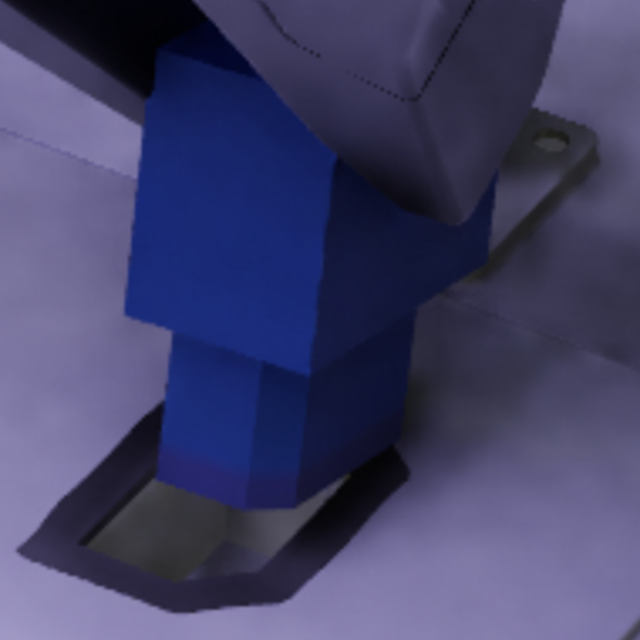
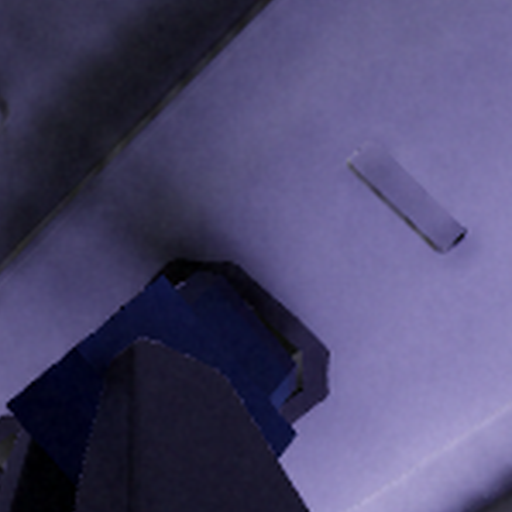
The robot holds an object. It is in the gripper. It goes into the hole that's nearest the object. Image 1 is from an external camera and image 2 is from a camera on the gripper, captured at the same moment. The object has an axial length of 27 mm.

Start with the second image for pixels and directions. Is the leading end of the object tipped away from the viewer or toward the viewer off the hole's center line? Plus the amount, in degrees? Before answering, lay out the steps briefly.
Leading end at (236, 337)
10 mm back along its center line: (194, 380)
If it were straight, that would be at (212, 391)
The difference has a component of 1.4 px toward the viewer
At about 7.54 px/mm, that's 1.4 / 7.54 = 0.2 mm
Its tail end leans asin(0.2 / 10) = 1° that way, so its leading end points away from the viewer
So: away, 1 deg
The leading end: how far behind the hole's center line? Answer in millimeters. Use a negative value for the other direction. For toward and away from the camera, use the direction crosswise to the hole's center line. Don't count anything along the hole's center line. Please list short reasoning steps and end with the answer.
The second image: leading end at (236, 337), hole at (234, 343)
The first image: leading end at (287, 454), hole at (231, 489)
Let g be the gap along the axis, d the offset away from the second image's camera, and s the offset to the right in the second image
s ≈ -0.1 mm
In the second image it looks -0.6 mm out along the axis: 0.61 g + 0.8 d = -0.6
In the first image it looks 2.2 mm out along the axis: 0.8 g + 0.04 d - 0.6 s = 2.2
Solving: g = 2.8 mm, d = -2.9 mm
So: -2.9
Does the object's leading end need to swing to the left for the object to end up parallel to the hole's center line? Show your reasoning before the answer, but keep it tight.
Leading end at (236, 337)
10 mm back along its center line: (194, 380)
If it were straight, that would be at (212, 391)
The difference has a component of 21.2 px to the left
At about 9.84 px/mm, that's 21.2 / 9.84 = 2.2 mm
Its tail end leans asin(2.2 / 10) = 13° that way, so its leading end points to the right
So: yes
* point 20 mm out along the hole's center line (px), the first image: (252, 205)
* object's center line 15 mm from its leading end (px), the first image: (315, 213)
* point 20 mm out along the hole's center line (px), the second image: (185, 455)
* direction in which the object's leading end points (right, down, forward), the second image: [0.47, -0.31, 0.83]
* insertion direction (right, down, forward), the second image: [0.28, -0.42, 0.86]
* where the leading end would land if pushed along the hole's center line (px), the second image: (242, 322)
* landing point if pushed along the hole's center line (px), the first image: (284, 494)
